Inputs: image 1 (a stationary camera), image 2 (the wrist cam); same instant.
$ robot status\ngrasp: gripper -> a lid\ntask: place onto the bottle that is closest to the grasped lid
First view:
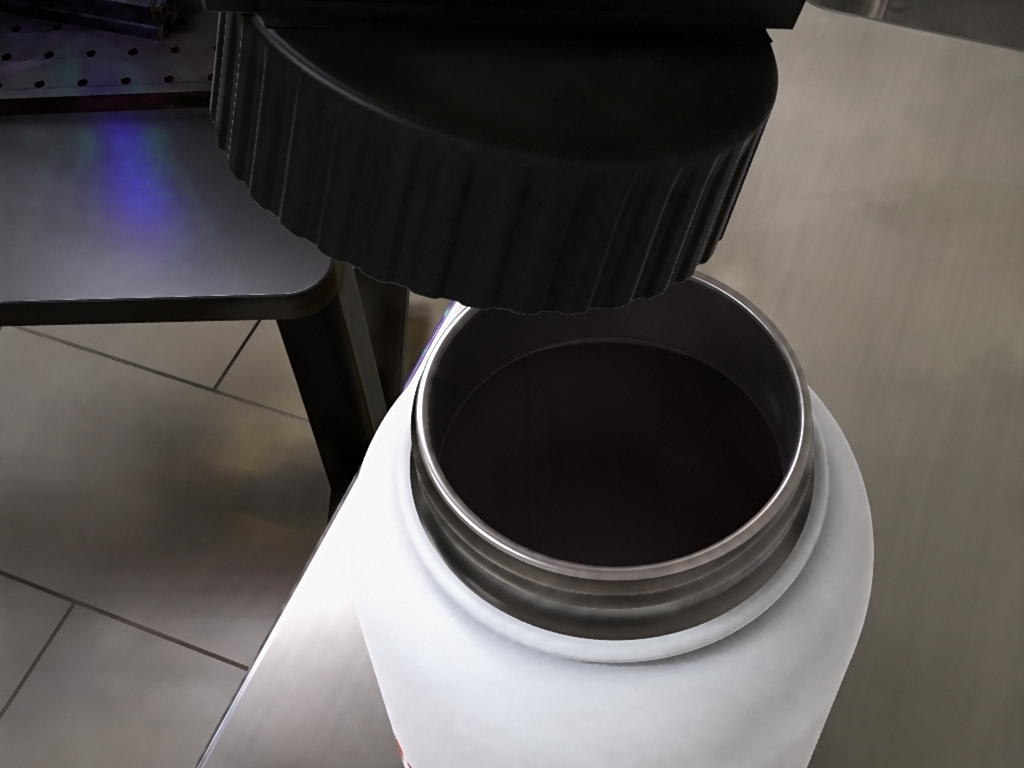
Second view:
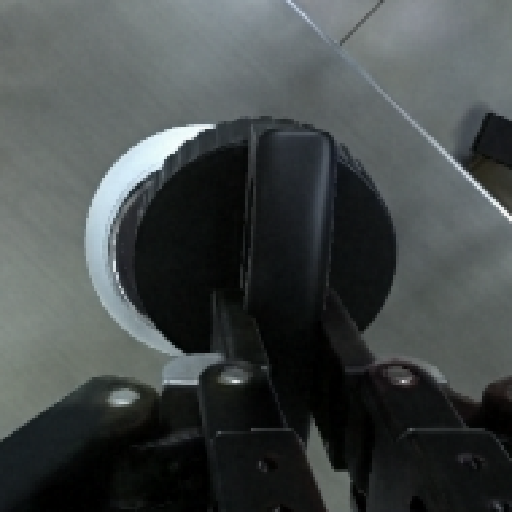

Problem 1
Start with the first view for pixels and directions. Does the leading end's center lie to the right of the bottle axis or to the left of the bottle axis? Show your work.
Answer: Leading end at (477, 140), bottle at (612, 400)
Gap along the axis ≈ 39.9 mm
Pushed straight on, it lands at (493, 330)
Its miss has a component of 116.3 px to the left
Scale that way ≈ 6.56 px/mm
Offset = 116.3 / 6.56 = 17.7 mm
So: Left

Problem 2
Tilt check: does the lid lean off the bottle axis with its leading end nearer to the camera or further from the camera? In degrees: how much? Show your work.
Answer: If it were straight, the lid would be seen about 47° from end-on
It's seen about 57° from end-on
Its tail end leans 57 - 47 = 10° further from the camera, so its leading end points nearer to the camera
So: Nearer, 10°

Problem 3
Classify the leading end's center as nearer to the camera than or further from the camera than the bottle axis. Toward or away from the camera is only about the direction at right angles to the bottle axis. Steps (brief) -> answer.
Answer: Leading end at (477, 140), bottle at (612, 400)
Gap along the axis ≈ 39.9 mm
Pushed straight on, it lands at (493, 330)
Its miss has a component of 73.1 px further from the camera
Scale that way ≈ 5.23 px/mm
Offset = 73.1 / 5.23 = 14.0 mm
So: Further

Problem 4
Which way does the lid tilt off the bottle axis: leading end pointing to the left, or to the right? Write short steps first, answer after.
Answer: Leading end at (477, 140)
10 mm back along its center line: (494, 75)
If it were straight, that would be at (472, 81)
The difference has a component of 21.7 px to the right
At about 7.97 px/mm, that's 21.7 / 7.97 = 2.7 mm
Its tail end leans asin(2.7 / 10) = 16° that way, so its leading end points to the left
So: Left
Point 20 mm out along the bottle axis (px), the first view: (615, 315)
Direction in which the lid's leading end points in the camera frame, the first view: [-0.23, 0.70, 0.67]
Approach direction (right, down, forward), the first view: [0.04, 0.59, 0.81]
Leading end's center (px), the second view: (258, 233)
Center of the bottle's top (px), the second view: (195, 255)
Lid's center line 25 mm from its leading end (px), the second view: (266, 274)
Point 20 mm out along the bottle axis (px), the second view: (192, 263)
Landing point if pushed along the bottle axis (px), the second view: (254, 222)

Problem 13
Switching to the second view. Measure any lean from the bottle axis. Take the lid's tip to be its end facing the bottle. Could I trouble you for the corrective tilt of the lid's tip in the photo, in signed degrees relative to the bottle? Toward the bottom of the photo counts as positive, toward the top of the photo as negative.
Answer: +18°

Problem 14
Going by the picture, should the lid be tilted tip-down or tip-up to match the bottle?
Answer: tip-down
